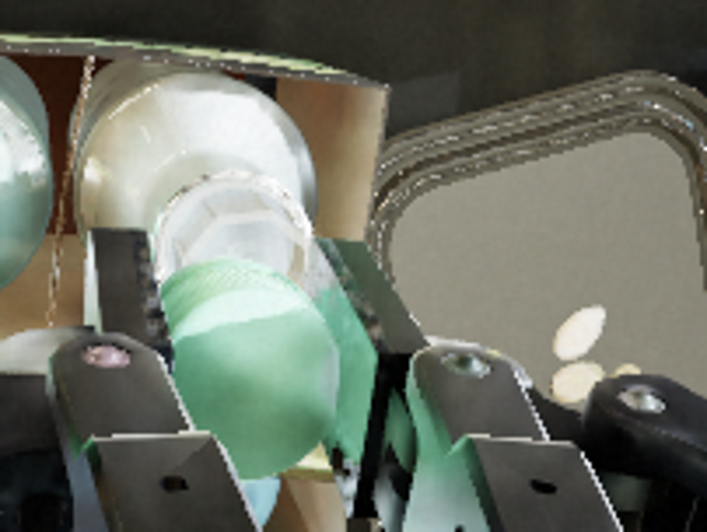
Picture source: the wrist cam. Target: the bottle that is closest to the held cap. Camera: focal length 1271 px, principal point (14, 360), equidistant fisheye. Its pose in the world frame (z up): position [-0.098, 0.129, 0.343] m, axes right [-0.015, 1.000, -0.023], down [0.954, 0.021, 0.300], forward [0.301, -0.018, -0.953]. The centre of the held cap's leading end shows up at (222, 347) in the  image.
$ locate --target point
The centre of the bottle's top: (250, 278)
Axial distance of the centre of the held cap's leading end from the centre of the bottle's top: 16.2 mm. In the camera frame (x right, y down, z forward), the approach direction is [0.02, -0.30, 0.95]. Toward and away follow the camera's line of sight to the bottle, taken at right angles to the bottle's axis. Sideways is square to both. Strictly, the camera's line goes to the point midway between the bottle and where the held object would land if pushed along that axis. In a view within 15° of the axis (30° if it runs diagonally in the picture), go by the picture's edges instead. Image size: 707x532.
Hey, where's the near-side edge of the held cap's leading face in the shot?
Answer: (178, 268)

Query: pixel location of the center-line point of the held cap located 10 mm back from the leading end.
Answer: (234, 368)

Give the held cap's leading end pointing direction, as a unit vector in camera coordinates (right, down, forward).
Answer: [0.00, -0.28, 0.96]

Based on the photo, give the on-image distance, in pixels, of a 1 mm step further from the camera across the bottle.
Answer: 6.6

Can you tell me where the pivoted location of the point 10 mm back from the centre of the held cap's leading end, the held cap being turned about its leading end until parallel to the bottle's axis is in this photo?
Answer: (232, 370)

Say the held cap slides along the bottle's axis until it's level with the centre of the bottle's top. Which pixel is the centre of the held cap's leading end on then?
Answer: (207, 314)

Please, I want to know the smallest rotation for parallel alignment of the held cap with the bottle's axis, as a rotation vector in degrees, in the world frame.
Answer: [1, 2, 0]

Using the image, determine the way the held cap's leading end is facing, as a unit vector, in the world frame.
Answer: [0.03, -0.02, -1.00]

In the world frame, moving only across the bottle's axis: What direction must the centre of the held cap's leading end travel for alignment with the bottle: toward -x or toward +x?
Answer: -x

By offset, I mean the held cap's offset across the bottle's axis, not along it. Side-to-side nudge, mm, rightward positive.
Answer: 8.0 mm

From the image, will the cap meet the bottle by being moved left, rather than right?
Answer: No

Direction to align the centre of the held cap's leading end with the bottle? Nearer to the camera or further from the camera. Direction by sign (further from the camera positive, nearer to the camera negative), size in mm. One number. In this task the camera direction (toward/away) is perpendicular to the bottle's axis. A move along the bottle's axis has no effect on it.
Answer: -1.8
